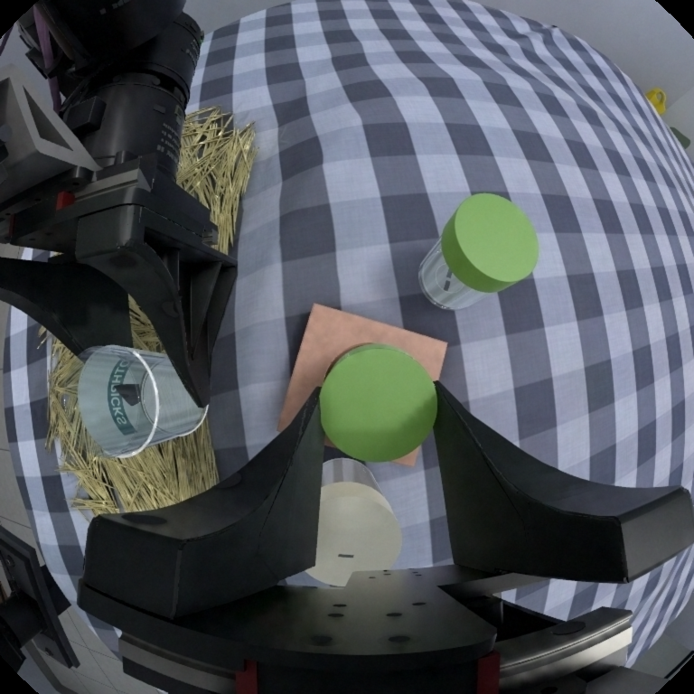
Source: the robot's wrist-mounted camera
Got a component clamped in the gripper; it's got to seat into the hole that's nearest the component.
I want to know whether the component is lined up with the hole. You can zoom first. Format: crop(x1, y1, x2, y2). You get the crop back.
crop(290, 300, 480, 490)
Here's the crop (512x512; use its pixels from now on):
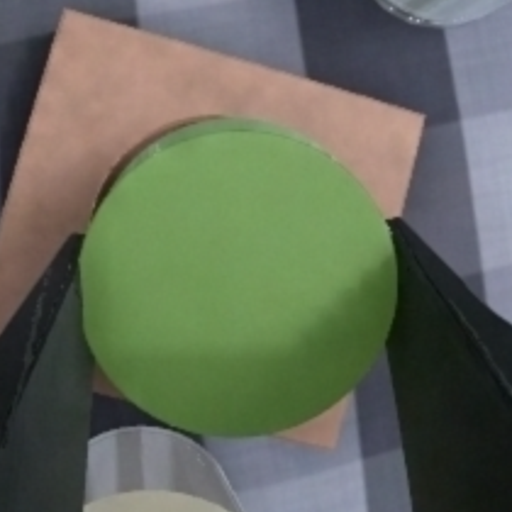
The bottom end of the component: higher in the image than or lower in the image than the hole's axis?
lower
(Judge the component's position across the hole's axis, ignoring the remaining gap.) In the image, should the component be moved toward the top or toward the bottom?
Top
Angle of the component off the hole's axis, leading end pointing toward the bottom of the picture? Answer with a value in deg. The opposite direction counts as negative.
-11
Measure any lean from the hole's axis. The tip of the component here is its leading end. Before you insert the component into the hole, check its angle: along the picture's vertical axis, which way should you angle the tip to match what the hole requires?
Down
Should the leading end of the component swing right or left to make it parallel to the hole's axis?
left
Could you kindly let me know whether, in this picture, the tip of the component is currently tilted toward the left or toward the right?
The tip is tilted toward the right.
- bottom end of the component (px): (233, 257)
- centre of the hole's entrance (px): (212, 239)
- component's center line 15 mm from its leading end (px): (236, 281)
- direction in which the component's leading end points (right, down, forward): [0.06, -0.10, 0.99]
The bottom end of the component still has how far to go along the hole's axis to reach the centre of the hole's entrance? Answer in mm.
Hard to tell from nearly end-on: about 24 to 44 mm. A side view would help.
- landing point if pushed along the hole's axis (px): (211, 249)
